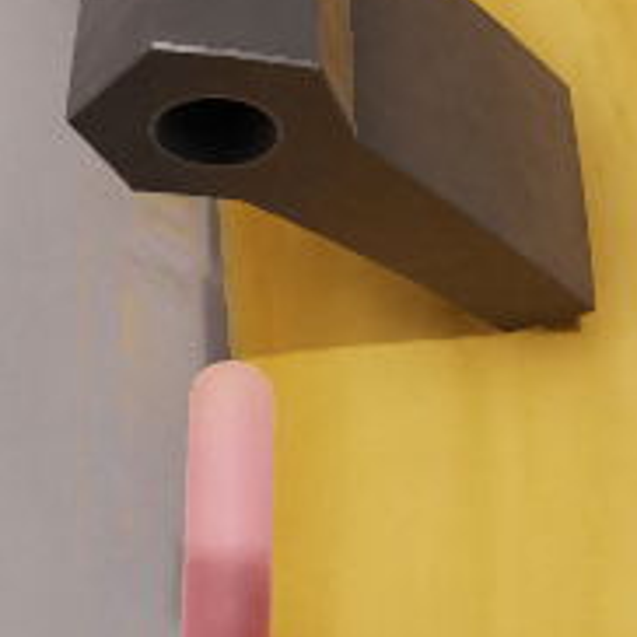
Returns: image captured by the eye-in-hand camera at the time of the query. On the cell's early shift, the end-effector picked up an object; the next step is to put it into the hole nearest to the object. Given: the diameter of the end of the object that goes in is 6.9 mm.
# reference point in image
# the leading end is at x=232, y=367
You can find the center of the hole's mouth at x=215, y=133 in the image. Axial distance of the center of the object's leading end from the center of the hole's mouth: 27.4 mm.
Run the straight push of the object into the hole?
No. Move the object 2 mm to the left and 4 mm further from the camera. Then slide it straight in.
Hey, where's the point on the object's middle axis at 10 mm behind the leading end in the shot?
x=230, y=480
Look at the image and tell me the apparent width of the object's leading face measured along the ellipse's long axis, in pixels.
76
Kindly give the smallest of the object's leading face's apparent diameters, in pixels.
29
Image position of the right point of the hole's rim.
x=278, y=136
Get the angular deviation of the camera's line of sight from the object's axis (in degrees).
66
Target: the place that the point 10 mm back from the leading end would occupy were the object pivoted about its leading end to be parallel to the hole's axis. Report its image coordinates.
x=228, y=481
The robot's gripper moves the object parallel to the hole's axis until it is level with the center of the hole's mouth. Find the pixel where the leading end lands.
x=240, y=112
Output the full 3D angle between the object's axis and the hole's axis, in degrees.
1
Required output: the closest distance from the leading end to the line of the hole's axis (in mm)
4
